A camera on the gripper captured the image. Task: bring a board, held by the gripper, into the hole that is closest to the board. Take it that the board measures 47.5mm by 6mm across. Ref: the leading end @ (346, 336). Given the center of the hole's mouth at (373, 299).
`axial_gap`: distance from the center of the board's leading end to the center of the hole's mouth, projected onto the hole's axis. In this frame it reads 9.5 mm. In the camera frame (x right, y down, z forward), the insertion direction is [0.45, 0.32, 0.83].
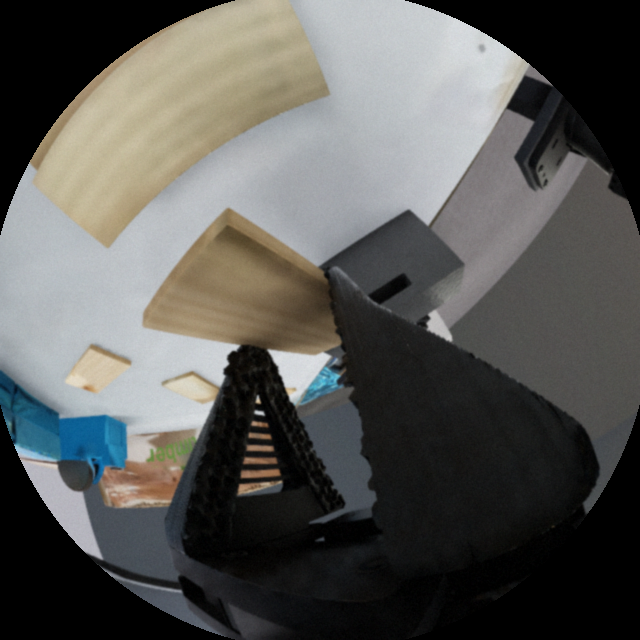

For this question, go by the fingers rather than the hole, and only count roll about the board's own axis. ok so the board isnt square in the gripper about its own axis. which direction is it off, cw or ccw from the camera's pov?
cw
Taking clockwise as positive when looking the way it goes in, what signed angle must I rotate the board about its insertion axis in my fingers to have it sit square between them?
-11°
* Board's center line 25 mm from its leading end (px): (324, 329)
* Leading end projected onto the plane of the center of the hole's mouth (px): (352, 340)
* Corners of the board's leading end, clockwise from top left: (312, 346), (382, 314), (386, 324), (314, 356)
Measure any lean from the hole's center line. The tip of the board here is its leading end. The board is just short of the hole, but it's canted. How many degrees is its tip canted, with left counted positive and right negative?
-5°
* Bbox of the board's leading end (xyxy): [312, 314, 386, 356]
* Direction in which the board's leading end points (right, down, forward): [0.52, 0.20, 0.83]
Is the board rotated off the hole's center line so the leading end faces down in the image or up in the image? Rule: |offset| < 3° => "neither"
Up
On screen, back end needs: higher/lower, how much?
Higher, 7°
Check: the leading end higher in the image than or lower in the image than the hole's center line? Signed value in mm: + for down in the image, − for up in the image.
24.2
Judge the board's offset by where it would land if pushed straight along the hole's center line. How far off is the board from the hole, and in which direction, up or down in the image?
24.2 mm down
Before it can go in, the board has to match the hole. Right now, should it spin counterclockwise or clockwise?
counterclockwise
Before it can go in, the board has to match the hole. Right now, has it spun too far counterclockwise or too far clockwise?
clockwise
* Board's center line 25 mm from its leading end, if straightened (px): (328, 323)
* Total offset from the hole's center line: 28.7 mm
